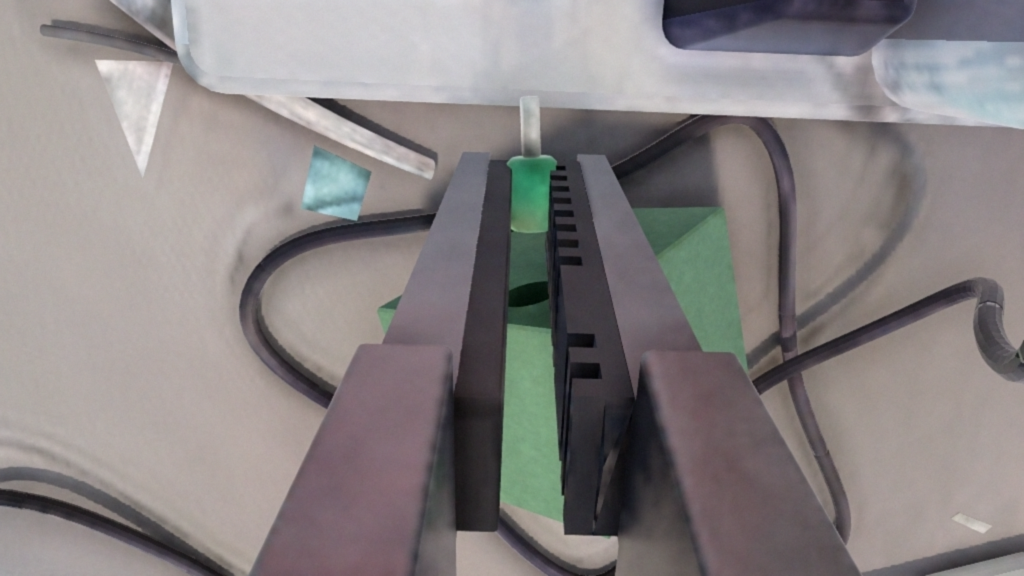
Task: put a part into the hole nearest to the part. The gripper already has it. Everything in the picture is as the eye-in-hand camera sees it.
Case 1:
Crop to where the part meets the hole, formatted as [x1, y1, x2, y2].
[390, 70, 700, 380]
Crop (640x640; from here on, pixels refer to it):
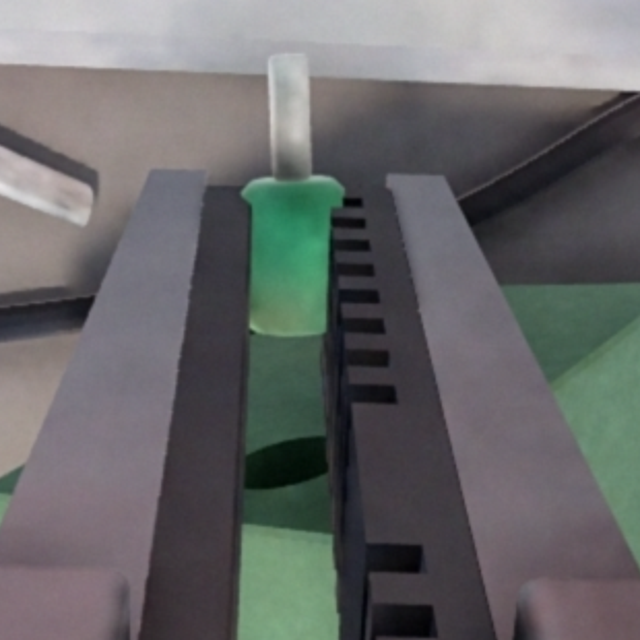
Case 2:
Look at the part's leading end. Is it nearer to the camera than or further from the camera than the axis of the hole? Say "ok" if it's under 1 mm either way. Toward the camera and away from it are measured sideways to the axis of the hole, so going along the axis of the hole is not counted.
nearer
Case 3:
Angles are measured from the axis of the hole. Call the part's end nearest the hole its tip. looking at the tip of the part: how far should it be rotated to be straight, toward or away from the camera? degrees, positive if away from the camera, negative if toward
+3°
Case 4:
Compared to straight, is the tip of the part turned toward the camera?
Yes
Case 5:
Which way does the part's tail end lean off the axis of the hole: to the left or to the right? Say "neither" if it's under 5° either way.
right
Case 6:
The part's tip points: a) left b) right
a
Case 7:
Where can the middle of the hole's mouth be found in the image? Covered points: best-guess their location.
(288, 462)
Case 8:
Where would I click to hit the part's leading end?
(296, 326)
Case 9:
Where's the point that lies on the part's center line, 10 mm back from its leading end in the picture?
(291, 166)
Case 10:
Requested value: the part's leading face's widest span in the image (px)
110
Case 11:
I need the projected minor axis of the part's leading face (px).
23
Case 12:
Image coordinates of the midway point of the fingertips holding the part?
(293, 269)
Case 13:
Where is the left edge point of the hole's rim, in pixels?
(226, 477)
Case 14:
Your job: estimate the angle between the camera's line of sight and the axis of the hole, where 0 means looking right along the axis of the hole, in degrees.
69
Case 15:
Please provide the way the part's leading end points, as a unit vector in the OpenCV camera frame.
[0.04, 0.96, 0.29]
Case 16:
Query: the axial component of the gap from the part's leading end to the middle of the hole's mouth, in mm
10.0
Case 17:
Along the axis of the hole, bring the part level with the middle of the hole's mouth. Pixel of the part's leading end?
(331, 469)
